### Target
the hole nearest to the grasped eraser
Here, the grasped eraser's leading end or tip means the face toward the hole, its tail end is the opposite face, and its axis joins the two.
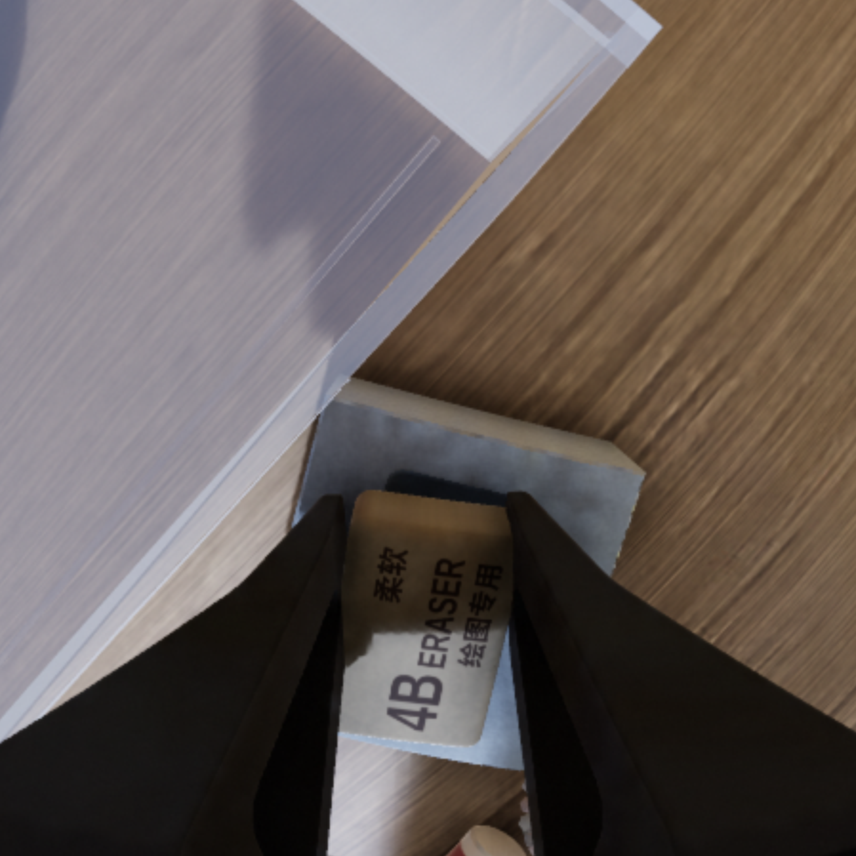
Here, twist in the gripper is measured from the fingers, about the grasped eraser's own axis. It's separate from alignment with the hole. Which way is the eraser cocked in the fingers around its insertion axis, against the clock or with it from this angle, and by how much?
With the clock, 10°
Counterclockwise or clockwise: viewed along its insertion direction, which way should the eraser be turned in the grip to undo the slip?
It should be turned counterclockwise in the grip.
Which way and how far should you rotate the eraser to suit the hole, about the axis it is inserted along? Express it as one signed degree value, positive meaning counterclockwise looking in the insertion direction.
-6°
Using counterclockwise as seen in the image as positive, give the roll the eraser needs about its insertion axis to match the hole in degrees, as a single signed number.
-6
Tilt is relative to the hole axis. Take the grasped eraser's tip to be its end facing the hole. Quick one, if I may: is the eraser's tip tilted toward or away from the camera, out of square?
Toward
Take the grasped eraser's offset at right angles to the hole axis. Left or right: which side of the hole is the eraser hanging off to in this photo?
left
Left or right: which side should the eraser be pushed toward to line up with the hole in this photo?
right
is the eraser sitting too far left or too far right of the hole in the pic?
too far left
